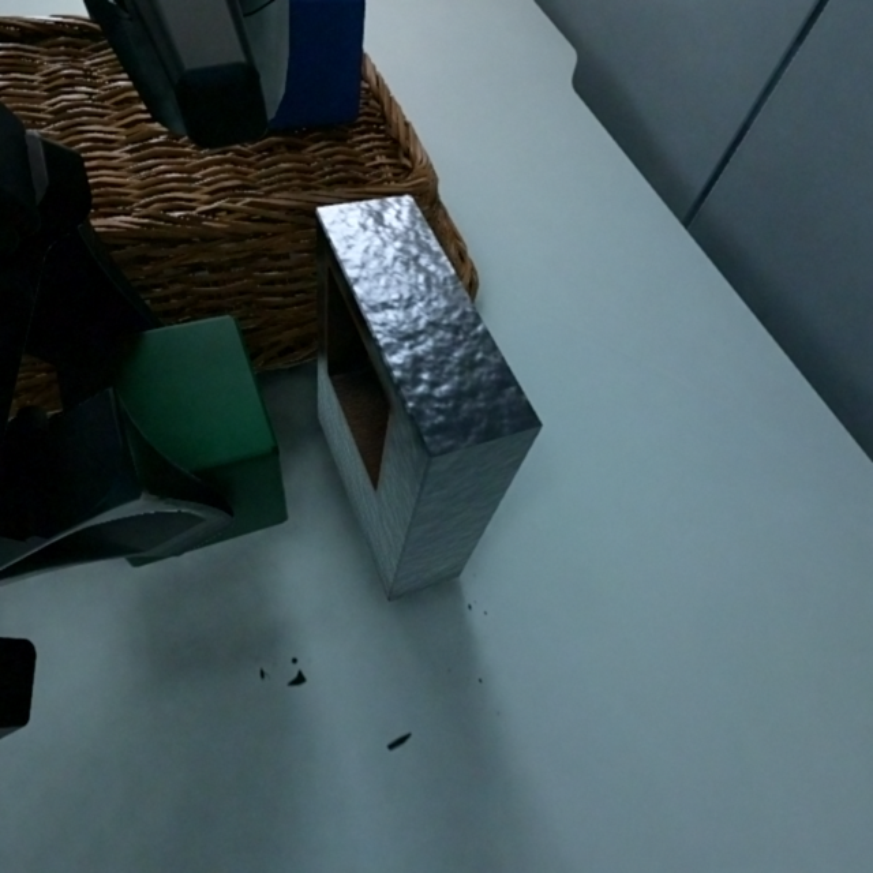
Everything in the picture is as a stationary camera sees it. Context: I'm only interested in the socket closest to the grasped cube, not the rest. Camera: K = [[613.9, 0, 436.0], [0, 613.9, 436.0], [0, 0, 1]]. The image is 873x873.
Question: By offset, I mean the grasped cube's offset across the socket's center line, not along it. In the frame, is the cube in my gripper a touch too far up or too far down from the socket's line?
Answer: down

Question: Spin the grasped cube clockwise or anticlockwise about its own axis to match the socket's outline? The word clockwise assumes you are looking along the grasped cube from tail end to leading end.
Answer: Anticlockwise

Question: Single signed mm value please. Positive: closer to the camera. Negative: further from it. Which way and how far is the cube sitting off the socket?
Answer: -11.4

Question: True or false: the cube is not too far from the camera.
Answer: False

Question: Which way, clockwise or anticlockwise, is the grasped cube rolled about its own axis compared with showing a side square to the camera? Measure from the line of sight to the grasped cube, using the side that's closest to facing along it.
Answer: Anticlockwise

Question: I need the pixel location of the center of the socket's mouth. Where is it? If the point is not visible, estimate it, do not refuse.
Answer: (353, 386)

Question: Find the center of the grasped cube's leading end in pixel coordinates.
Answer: (264, 423)

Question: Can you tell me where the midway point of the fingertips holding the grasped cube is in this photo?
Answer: (183, 447)

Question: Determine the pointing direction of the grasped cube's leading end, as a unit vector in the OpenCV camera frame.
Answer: [0.92, -0.26, 0.31]

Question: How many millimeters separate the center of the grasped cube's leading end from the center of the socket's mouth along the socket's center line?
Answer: 28.0 mm

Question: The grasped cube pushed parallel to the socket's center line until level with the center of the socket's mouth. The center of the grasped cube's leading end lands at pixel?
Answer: (349, 401)

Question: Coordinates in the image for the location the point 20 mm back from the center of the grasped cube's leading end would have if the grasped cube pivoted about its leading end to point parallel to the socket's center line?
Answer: (198, 439)
